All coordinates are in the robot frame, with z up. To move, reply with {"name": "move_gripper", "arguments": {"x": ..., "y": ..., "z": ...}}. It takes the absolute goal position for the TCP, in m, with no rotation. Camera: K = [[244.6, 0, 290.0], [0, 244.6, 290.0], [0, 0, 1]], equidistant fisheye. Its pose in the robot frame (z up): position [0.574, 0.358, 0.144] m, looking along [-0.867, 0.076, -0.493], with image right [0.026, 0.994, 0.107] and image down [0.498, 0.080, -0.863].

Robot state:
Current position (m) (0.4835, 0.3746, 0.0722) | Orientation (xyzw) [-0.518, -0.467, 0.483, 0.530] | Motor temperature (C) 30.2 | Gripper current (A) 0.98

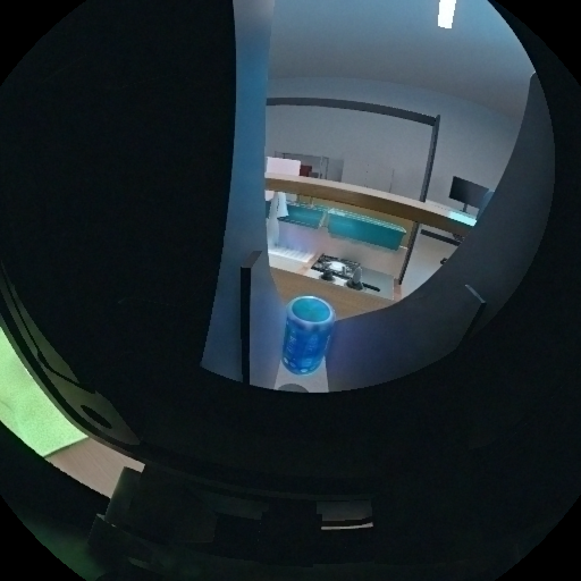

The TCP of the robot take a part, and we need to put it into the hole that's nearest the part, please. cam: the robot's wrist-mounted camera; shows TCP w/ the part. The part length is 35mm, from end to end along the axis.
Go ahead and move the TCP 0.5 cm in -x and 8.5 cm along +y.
{"name": "move_gripper", "arguments": {"x": 0.4785, "y": 0.4596, "z": 0.0722}}
